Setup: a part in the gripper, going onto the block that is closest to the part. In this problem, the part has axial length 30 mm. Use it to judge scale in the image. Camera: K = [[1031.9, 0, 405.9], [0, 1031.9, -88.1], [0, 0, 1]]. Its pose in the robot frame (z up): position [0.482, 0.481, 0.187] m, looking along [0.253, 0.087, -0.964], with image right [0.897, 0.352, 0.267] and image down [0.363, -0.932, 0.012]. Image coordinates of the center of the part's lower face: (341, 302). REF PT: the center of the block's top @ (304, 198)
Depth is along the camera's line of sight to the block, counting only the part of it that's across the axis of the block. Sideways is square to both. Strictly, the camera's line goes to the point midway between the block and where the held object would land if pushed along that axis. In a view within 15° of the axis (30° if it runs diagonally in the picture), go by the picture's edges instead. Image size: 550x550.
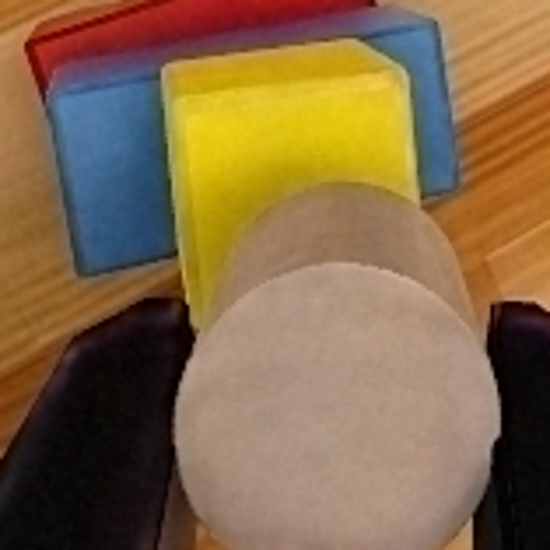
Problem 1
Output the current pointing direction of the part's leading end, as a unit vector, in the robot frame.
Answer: [0.21, 0.05, -0.98]
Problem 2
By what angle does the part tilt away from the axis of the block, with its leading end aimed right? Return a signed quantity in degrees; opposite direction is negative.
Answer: +10
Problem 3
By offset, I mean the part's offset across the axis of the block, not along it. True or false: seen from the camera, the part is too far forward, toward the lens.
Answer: False
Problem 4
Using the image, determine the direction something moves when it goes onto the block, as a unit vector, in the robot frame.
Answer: [0.00, 0.00, -1.00]
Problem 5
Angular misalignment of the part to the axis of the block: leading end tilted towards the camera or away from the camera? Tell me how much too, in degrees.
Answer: away, 8°
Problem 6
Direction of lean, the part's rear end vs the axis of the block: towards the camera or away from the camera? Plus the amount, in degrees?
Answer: towards, 8°
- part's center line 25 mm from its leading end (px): (338, 402)
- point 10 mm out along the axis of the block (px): (319, 222)
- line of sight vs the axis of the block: 19°
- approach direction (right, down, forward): [-0.27, -0.01, 0.96]
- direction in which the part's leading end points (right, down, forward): [-0.05, 0.02, 1.00]
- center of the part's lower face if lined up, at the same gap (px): (320, 223)
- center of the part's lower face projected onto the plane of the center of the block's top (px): (324, 270)
